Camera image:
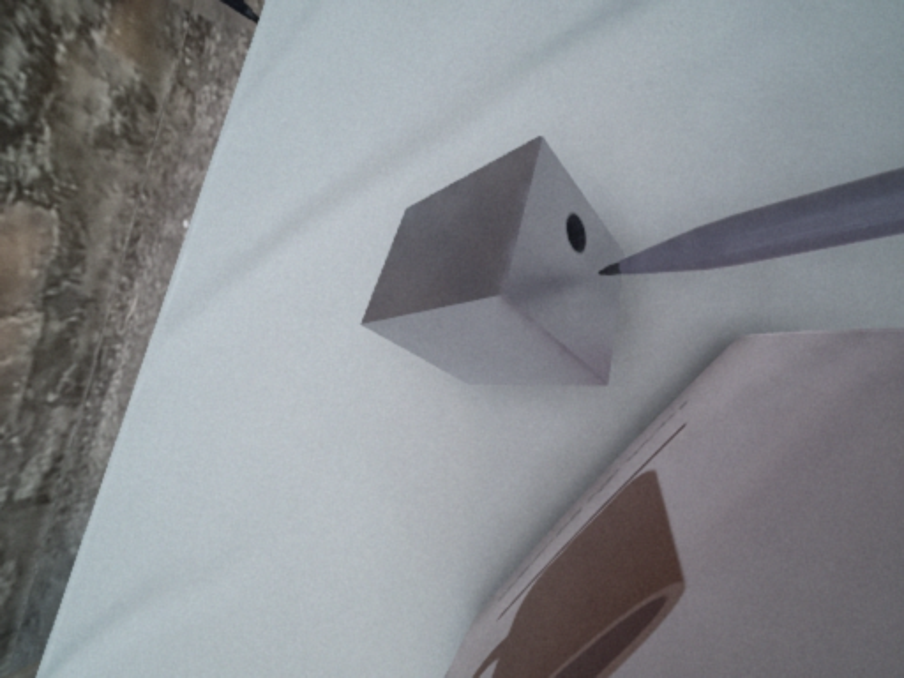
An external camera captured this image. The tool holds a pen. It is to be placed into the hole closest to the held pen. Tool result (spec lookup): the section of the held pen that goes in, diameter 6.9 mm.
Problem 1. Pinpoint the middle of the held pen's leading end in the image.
(599, 273)
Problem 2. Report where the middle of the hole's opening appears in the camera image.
(576, 233)
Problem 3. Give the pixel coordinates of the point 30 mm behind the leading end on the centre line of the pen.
(790, 228)
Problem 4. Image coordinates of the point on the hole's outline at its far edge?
(584, 231)
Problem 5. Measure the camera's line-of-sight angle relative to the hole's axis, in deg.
65 degrees
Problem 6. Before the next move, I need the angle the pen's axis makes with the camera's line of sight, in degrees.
61 degrees
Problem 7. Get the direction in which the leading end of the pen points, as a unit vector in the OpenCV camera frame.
[-0.62, 0.08, 0.78]
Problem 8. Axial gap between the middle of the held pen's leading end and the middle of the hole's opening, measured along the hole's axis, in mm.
1.2 mm
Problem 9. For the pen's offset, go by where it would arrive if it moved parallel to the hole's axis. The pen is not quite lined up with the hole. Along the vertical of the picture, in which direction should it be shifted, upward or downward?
Upward
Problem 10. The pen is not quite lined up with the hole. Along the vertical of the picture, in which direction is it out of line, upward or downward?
Downward
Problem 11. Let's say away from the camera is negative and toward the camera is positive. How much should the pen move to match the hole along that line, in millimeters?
+4.0 mm
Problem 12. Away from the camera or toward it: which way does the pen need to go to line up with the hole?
toward
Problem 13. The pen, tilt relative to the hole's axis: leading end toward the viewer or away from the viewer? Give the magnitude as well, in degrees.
Away, 5 degrees
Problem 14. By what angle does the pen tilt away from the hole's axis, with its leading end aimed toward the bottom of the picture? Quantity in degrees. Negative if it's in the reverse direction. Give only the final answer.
1
